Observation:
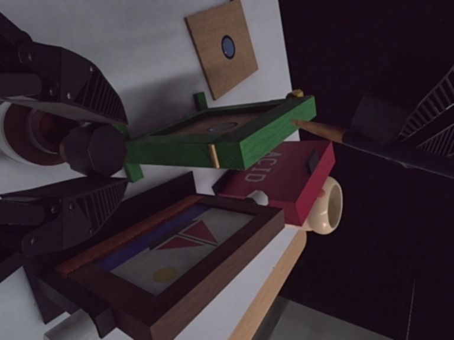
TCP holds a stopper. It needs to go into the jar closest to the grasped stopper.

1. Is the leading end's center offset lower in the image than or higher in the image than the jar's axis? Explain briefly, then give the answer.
Leading end at (73, 149), jar at (60, 127)
Gap along the axis ≈ 17.1 mm
Pushed straight in, it lands at (61, 149)
Its miss has a component of 21.6 px toward the bottom of the picture
Scale that way ≈ 1.52 px/mm
Offset = 21.6 / 1.52 = 14.2 mm
So: lower

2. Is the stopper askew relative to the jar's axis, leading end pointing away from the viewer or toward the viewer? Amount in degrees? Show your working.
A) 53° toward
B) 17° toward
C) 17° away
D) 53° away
Leading end at (73, 149)
20 mm back along its center line: (97, 150)
If it were straight, that would be at (88, 149)
The difference has a component of 9.7 px away from the viewer
At about 1.64 px/mm, that's 9.7 / 1.64 = 5.9 mm
Its rear end leans asin(5.9 / 20) = 17° that way, so its leading end points toward the viewer
So: B

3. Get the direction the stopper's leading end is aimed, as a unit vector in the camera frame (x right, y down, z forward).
[-0.94, -0.05, 0.35]

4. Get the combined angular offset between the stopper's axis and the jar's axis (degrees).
17°
